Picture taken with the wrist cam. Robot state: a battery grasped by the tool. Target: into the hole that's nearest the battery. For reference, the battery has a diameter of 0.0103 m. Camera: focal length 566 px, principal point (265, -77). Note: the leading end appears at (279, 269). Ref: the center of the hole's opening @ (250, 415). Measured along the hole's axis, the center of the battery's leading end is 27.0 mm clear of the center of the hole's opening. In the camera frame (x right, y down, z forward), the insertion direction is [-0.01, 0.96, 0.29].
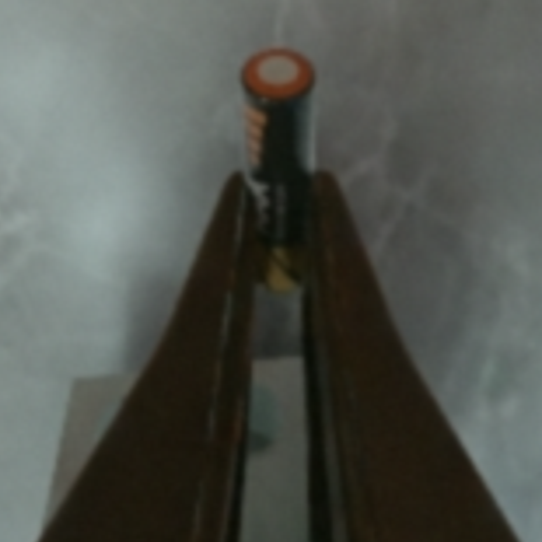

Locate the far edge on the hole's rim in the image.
(251, 382)
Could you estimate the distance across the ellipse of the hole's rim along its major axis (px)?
71
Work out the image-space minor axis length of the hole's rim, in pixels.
63
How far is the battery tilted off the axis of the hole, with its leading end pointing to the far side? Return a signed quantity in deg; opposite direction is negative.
11
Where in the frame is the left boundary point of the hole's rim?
(219, 414)
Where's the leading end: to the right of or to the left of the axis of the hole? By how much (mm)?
4.4 mm right
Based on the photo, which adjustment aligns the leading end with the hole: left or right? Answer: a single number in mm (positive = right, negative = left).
-4.4
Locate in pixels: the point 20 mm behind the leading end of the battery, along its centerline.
(278, 191)
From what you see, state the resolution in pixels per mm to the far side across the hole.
6.4
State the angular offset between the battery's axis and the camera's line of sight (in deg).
31
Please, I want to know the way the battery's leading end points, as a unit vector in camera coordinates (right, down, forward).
[0.01, 0.88, 0.47]
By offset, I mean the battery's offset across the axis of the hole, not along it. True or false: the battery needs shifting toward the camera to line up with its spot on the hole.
True
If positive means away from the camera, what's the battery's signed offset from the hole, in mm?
+5.4 mm
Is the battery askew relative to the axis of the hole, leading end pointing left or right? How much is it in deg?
1° right
